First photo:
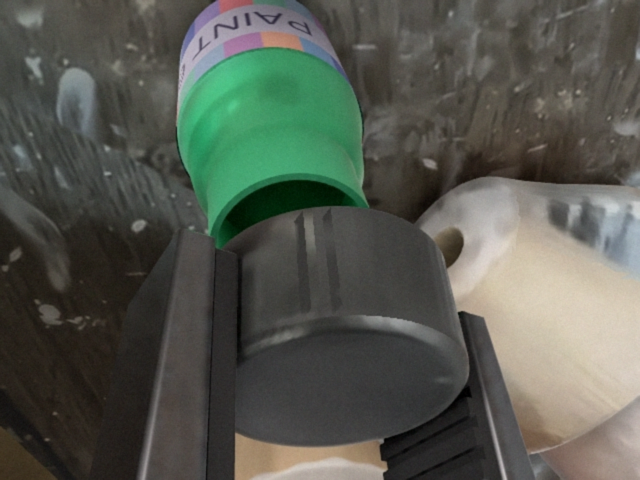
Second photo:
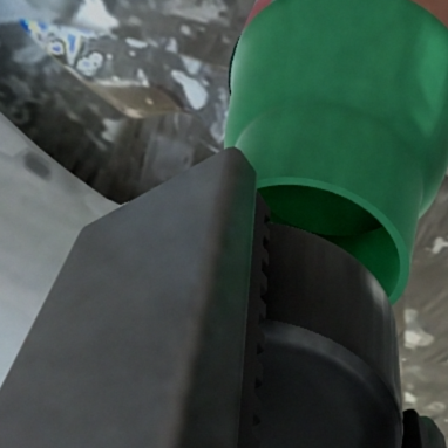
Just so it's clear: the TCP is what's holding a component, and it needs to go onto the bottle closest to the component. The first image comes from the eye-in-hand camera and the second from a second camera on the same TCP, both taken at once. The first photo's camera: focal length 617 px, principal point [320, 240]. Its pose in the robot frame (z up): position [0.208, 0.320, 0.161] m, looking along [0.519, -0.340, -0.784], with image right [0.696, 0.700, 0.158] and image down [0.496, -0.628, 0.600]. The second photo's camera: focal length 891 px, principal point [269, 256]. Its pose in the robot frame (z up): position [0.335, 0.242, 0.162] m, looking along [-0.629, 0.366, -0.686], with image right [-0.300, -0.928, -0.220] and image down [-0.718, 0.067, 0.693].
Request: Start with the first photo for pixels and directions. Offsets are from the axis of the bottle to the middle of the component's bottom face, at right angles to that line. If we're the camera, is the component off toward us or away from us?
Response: toward us

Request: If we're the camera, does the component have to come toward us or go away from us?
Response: away from us

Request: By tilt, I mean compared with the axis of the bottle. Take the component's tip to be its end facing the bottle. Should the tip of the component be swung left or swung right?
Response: It should be swung left.

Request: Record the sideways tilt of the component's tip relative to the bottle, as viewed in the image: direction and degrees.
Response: Right, 6.3°

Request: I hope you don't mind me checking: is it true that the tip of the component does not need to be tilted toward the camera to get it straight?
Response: Yes

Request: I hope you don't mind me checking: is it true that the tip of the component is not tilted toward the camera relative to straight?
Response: No

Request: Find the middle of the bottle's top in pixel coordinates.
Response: [293, 245]

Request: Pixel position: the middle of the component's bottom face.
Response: [325, 288]

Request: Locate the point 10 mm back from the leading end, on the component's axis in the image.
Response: [331, 347]

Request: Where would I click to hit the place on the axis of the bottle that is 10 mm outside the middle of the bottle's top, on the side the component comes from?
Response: [301, 284]

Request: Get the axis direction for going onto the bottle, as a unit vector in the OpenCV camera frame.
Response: [-0.16, -0.60, 0.78]

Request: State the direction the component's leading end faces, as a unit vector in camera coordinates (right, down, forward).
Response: [-0.08, -0.76, 0.65]

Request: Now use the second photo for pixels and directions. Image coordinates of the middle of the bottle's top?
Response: [303, 258]

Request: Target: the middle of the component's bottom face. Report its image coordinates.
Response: [251, 337]

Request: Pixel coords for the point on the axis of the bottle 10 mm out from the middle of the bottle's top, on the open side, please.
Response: [288, 313]

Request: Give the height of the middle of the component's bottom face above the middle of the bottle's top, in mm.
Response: 14.1

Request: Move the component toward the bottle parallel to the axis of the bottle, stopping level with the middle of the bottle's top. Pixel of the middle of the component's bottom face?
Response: [276, 258]

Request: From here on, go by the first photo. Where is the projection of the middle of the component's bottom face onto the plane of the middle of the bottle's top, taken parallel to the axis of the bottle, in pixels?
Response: [311, 231]

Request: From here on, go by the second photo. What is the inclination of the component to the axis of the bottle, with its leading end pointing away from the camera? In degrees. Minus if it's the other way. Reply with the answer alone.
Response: 10.4

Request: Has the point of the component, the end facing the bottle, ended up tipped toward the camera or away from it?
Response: Away from it

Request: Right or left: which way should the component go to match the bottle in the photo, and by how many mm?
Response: Right, 3.5 mm

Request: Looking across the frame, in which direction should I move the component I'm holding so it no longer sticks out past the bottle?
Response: To the right.
